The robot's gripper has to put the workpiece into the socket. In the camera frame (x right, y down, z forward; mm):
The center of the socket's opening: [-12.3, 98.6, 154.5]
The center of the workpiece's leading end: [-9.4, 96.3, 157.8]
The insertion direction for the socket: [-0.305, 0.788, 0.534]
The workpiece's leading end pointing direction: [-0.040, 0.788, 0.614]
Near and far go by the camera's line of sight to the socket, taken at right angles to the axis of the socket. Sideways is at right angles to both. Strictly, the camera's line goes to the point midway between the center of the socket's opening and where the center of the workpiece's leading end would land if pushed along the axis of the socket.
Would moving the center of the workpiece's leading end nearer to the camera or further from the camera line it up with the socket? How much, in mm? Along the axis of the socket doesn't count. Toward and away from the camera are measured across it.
nearer, 4.9 mm
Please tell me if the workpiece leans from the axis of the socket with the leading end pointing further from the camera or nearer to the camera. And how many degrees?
further, 11.0°
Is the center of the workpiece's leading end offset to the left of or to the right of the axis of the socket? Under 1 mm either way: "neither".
neither
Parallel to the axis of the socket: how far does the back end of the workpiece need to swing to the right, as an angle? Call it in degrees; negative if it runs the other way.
11.6
